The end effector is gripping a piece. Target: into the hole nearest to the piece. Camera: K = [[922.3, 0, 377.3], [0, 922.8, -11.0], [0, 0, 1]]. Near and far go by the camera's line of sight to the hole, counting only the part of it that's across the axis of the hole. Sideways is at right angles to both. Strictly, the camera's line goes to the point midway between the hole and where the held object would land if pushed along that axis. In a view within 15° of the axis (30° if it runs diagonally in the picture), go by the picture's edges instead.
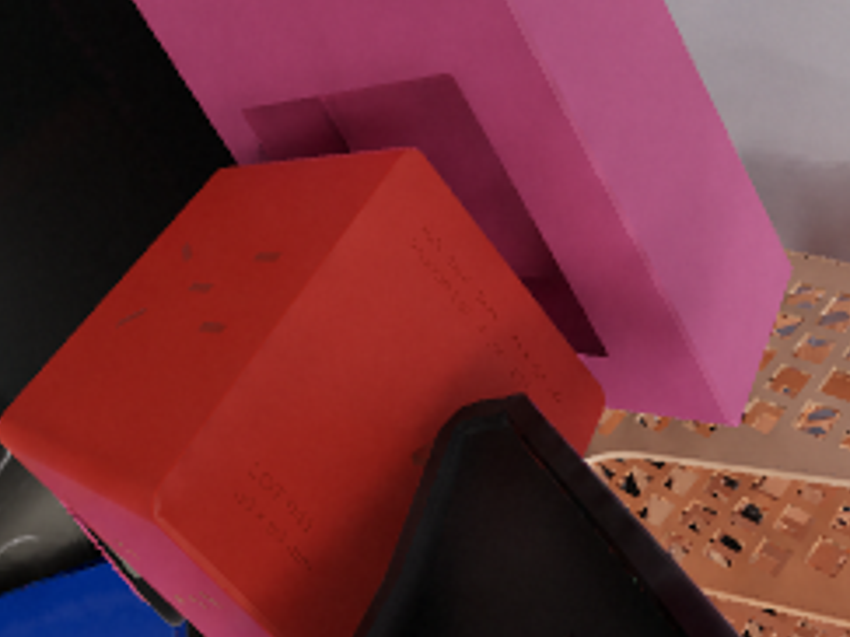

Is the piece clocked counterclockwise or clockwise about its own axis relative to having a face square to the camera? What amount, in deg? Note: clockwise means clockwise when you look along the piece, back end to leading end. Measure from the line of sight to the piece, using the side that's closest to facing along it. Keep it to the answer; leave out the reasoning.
33.0° clockwise

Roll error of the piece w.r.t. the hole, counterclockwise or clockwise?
counterclockwise

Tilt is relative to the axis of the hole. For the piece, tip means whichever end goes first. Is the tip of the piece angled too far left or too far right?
Too far left

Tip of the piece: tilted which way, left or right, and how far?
3.4° to the left

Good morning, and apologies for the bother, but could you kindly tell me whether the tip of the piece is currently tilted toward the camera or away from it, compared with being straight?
Toward

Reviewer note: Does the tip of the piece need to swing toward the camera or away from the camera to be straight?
The tip needs to swing 6.4° away from the camera.

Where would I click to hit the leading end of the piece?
(403, 269)

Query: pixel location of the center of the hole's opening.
(410, 224)

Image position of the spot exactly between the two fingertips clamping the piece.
(586, 458)

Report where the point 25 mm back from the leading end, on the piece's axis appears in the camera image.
(326, 385)

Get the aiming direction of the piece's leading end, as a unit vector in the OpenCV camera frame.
[0.53, -0.60, 0.60]

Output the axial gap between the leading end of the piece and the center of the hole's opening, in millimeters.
9

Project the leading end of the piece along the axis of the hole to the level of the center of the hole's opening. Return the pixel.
(427, 237)
